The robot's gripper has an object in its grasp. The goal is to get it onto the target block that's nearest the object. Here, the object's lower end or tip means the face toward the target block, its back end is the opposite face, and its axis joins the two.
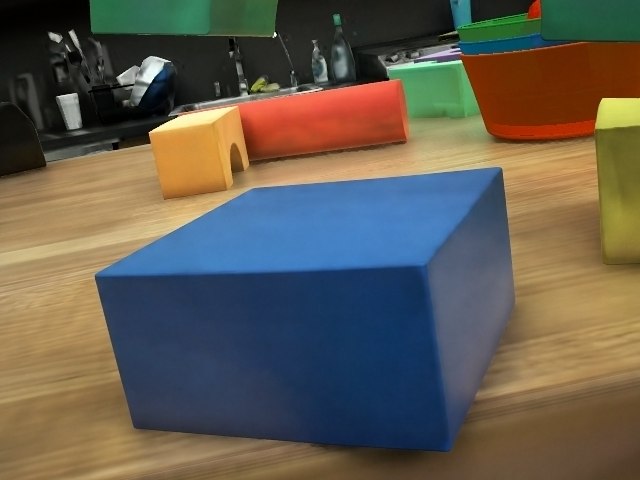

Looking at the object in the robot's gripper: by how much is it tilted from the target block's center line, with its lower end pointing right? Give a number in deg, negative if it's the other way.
-10.4
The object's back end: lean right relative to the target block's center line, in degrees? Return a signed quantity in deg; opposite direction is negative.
10.4
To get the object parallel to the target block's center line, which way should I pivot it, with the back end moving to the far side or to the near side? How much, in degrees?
1.1° to the near side
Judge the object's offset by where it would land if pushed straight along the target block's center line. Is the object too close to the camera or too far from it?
Too far
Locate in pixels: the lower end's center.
[384, 38]
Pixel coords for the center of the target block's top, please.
[316, 215]
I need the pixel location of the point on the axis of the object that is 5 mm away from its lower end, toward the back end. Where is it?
[384, 17]
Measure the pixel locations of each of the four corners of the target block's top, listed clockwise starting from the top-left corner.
[87, 275], [252, 186], [506, 166], [428, 266]
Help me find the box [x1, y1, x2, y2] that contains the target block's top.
[87, 166, 506, 275]
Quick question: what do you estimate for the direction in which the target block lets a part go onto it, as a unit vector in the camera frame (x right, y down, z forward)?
[0.17, 0.95, 0.27]
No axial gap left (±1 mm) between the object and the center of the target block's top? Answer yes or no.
no
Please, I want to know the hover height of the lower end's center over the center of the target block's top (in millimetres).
36.7
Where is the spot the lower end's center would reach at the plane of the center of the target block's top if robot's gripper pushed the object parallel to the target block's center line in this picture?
[404, 181]
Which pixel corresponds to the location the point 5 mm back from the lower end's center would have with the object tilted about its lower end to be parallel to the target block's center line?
[381, 17]
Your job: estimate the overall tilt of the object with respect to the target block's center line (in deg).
10.5
